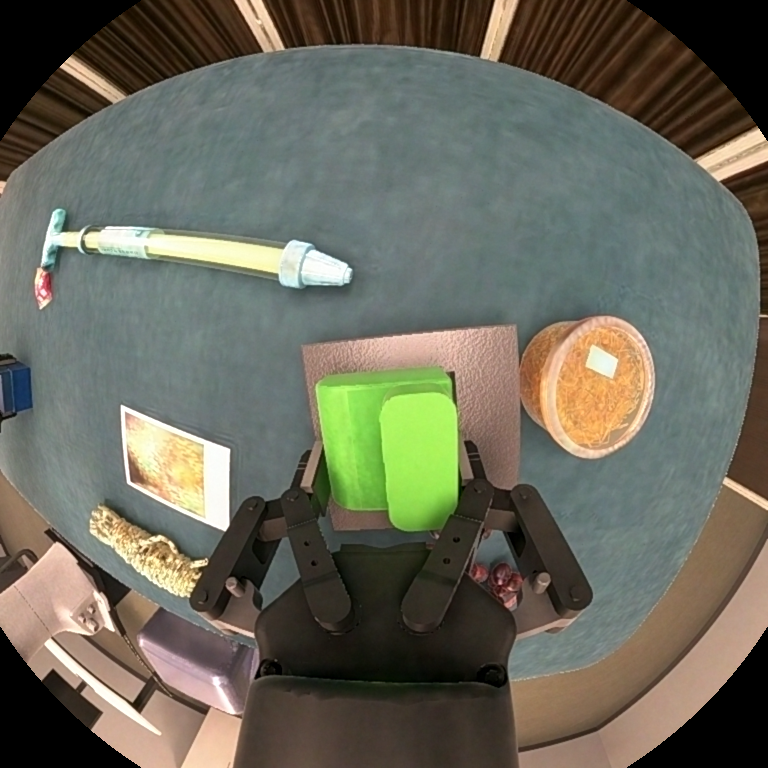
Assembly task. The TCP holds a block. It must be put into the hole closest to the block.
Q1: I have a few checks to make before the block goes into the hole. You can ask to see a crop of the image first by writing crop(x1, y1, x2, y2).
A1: crop(260, 270, 530, 540)
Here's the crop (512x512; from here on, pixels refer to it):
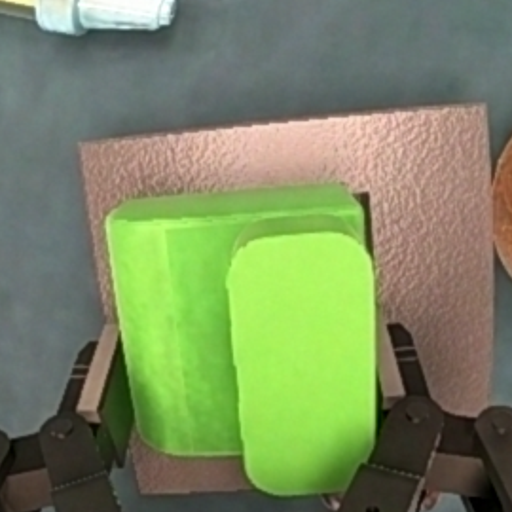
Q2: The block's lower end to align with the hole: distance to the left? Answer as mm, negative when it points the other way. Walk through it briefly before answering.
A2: Leading end at (243, 295), hole at (271, 306)
Gap along the axis ≈ 5.1 mm
Pushed straight in, it lands at (244, 290)
Its miss has a component of 28.2 px to the left
Scale that way ≈ 3.29 px/mm
Offset = 28.2 / 3.29 = 8.6 mm
Answer: -8.6
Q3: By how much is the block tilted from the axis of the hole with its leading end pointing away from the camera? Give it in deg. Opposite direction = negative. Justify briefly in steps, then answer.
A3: If it were straight, the block would be seen about 17° from end-on
It's seen about 19° from end-on
Its back end leans 19 - 17 = 2° further from the camera, so its leading end points nearer to the camera
Answer: -2
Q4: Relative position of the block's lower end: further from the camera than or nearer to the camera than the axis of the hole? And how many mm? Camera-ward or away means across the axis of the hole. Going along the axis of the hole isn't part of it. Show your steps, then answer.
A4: Leading end at (243, 295), hole at (271, 306)
Gap along the axis ≈ 5.1 mm
Pushed straight in, it lands at (244, 290)
Its miss has a component of 14.0 px nearer to the camera
Scale that way ≈ 3.14 px/mm
Offset = 14.0 / 3.14 = 4.5 mm
Answer: nearer, 4.5 mm
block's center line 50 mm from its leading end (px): (231, 369)
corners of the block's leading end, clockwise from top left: (126, 198), (344, 181), (352, 382), (153, 393)
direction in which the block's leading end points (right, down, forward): [0.06, -0.19, 0.98]
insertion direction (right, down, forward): [0.06, -0.16, 0.98]
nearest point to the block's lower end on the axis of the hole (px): (271, 312)
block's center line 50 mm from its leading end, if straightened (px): (231, 362)
